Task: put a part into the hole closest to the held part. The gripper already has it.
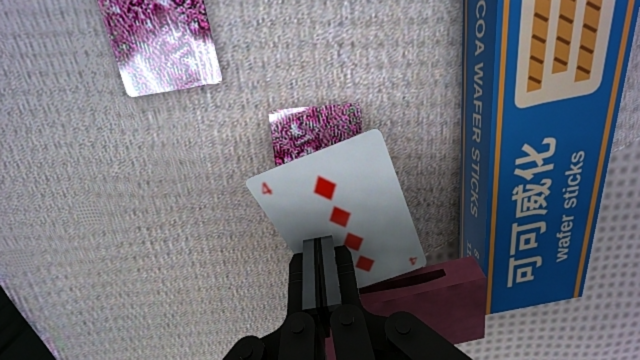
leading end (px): [375, 282]
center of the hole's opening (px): [388, 286]
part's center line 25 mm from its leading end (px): [360, 253]
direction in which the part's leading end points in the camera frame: [0.39, 0.73, 0.56]
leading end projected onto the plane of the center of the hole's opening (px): [377, 288]
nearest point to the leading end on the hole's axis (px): [386, 280]

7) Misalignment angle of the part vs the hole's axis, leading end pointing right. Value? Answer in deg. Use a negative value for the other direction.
8

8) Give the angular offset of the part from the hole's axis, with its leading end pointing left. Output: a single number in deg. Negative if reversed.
-8
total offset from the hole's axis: 5.8 mm
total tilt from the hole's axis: 8 deg
